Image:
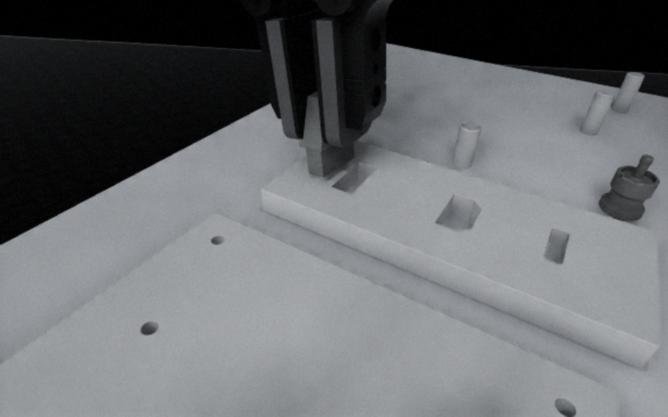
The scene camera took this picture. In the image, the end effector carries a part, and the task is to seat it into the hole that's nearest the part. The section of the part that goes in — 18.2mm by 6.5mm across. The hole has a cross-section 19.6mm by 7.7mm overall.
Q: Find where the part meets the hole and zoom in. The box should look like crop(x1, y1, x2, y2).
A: crop(250, 120, 390, 260)
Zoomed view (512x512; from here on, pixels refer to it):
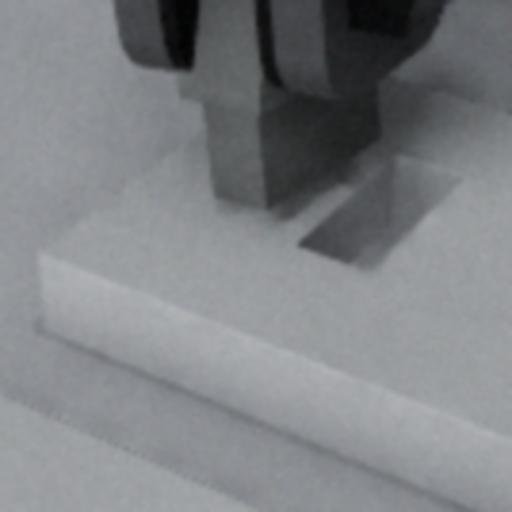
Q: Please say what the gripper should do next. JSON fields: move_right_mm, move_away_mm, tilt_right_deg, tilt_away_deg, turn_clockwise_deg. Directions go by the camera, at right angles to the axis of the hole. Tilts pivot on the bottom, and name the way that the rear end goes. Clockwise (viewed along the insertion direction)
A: {"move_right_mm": 8.2, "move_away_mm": -4.2, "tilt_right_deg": 6, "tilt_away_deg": -5, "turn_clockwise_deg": -7}
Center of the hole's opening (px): [383, 208]
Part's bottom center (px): [299, 166]
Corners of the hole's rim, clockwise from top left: [295, 244], [396, 153], [465, 175], [368, 270]
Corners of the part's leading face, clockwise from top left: [212, 196], [329, 125], [381, 138], [266, 212]
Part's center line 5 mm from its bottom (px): [295, 118]
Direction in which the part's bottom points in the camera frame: [0.07, 0.85, 0.52]
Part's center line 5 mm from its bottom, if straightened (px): [301, 120]
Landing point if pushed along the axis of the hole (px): [298, 180]
